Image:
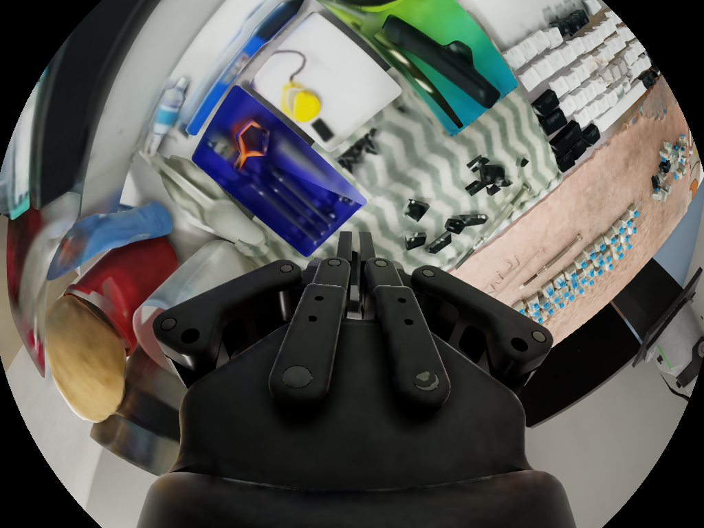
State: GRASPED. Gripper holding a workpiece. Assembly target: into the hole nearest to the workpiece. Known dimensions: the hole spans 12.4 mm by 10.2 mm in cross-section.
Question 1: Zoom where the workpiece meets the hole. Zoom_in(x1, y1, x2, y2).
zoom_in(300, 240, 400, 340)
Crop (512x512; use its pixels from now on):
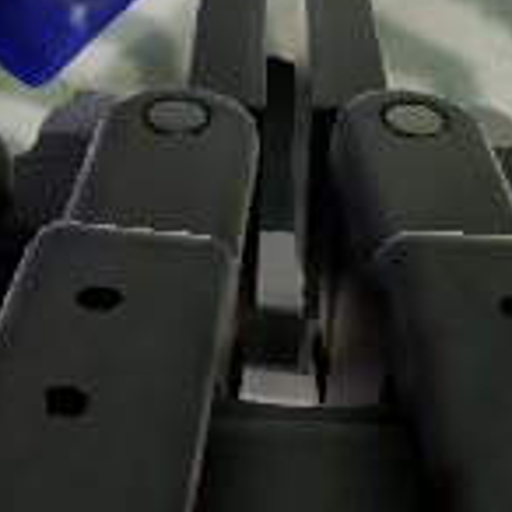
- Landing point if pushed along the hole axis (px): (262, 336)
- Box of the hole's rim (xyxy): [208, 304, 307, 368]
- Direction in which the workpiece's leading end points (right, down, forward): [-0.09, 0.82, 0.56]
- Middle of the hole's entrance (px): (259, 336)
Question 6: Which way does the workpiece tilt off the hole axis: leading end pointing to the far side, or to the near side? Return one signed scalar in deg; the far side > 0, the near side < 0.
-1
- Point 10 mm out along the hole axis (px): (267, 279)
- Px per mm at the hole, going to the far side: 5.4
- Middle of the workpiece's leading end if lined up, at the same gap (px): (274, 223)
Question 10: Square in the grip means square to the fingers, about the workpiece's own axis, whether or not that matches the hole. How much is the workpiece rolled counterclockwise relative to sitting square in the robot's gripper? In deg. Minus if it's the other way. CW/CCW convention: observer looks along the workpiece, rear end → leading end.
-28
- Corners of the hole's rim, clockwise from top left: (214, 304), (307, 313), (306, 368), (208, 359)
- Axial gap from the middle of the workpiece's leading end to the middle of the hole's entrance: 19 mm
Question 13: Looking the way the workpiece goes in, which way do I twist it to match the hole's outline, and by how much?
Counterclockwise, 26°
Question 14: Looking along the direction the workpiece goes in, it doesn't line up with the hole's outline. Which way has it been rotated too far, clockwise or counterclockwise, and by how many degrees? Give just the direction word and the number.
clockwise 26
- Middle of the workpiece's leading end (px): (277, 223)
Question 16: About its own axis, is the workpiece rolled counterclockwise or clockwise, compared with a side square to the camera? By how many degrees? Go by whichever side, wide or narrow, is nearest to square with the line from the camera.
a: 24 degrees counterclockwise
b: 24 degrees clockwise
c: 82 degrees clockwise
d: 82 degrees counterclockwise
b
